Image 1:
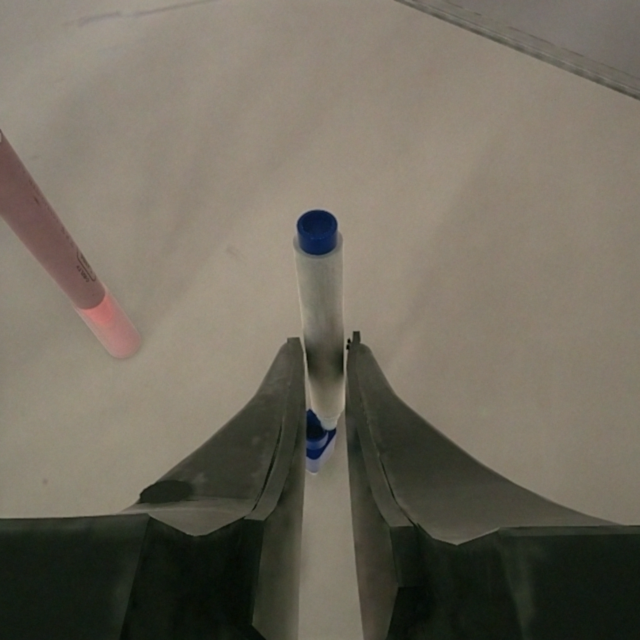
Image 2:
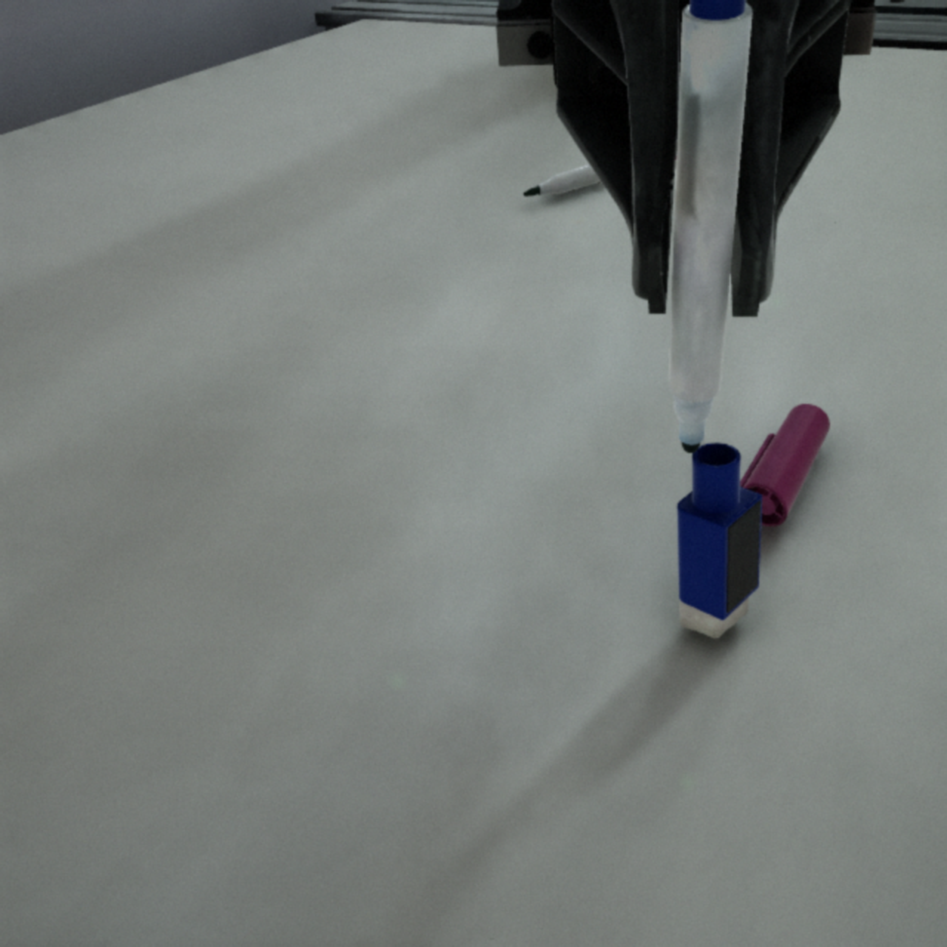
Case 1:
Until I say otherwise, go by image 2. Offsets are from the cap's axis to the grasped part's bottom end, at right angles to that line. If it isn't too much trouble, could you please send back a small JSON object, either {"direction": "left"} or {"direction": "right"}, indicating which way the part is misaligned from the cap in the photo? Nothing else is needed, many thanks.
{"direction": "left"}

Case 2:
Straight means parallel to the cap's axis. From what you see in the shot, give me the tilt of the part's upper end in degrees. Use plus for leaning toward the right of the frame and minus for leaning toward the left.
3°

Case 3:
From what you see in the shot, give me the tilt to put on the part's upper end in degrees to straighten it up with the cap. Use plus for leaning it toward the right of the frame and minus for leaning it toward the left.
-3°

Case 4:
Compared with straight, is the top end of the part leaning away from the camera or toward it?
Toward
